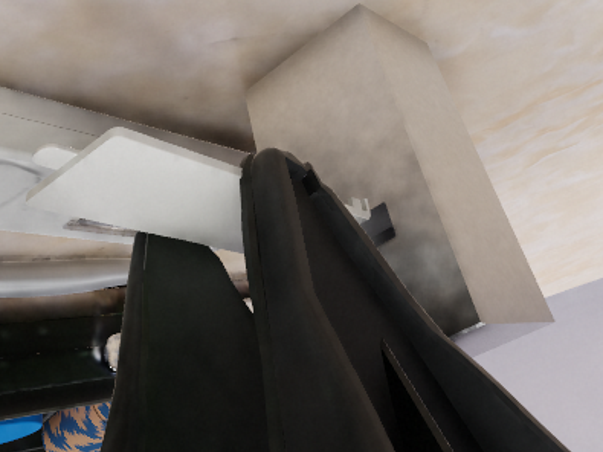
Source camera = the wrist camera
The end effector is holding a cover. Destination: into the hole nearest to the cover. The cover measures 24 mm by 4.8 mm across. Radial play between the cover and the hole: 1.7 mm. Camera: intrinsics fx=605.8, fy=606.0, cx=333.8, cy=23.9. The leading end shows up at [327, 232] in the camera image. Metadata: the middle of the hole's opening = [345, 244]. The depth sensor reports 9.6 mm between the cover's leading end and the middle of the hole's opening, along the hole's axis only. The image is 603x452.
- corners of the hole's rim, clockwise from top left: [299, 252], [384, 201], [396, 236], [307, 286]
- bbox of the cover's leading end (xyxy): [286, 199, 372, 264]
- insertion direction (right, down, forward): [0.63, 0.33, 0.70]
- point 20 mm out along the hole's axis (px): [284, 237]
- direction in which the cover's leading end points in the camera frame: [0.63, 0.41, 0.66]
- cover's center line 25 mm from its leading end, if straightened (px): [241, 220]
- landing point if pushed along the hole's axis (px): [354, 236]
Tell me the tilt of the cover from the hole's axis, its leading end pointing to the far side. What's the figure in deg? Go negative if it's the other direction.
-1
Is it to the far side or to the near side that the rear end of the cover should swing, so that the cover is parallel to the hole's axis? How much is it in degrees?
1° to the near side
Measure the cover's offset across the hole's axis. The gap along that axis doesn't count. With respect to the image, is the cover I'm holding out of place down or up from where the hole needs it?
up
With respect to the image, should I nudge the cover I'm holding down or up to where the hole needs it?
down
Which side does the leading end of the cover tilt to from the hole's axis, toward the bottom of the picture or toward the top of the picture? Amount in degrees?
5° down
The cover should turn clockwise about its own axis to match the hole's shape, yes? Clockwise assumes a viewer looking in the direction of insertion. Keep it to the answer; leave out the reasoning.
no
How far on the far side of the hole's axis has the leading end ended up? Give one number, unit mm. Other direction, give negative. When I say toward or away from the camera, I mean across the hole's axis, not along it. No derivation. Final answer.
-2.4
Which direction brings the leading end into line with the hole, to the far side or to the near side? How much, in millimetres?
2.4 mm to the far side
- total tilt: 5°
